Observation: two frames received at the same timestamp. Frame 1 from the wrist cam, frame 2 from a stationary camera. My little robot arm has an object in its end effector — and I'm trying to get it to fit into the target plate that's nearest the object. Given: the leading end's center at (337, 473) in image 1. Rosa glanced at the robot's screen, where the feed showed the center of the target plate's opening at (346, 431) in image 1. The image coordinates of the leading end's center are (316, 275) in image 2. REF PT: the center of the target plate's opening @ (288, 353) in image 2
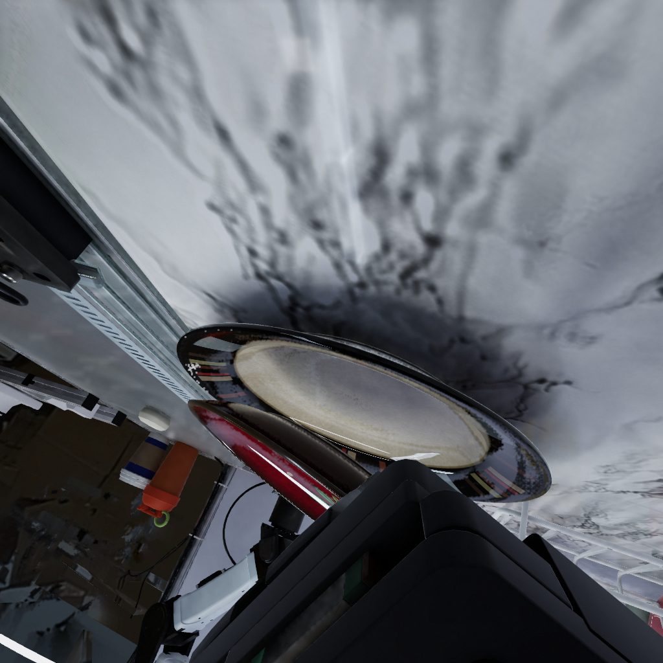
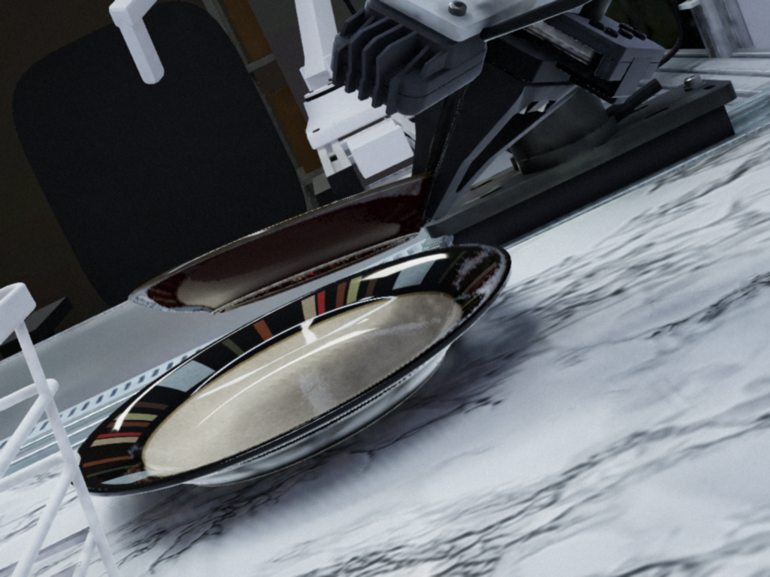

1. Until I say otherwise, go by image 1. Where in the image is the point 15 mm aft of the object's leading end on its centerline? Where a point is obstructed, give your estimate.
(320, 498)
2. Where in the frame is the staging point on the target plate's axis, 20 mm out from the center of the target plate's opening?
(334, 463)
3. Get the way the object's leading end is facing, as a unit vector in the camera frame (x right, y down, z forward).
[0.57, -0.71, 0.42]
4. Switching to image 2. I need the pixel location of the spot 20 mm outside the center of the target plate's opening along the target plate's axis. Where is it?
(269, 316)
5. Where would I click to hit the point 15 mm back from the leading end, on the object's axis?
(304, 244)
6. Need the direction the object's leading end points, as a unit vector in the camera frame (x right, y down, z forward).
[0.36, 0.93, -0.01]
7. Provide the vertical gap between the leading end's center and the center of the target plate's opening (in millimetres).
30
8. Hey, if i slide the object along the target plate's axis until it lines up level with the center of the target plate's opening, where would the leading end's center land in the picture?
(344, 332)
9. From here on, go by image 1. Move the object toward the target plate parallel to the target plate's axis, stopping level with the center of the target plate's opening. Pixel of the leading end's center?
(356, 420)
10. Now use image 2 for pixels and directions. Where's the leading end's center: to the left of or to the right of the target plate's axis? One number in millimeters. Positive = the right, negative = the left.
28
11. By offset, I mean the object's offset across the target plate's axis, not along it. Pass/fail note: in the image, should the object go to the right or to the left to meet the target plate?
To the left
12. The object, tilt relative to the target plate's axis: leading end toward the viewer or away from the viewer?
Toward
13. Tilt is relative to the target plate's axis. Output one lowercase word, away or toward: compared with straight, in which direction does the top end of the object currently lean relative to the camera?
away
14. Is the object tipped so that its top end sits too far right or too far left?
right
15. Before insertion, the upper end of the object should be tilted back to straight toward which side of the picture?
Left
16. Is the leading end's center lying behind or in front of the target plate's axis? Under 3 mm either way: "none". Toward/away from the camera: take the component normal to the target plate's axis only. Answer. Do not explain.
In front
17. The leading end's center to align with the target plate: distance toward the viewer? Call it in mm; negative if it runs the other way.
-12
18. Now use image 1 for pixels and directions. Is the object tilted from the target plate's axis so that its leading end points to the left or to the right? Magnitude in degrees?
14 degrees right
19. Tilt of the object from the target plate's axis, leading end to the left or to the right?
Right
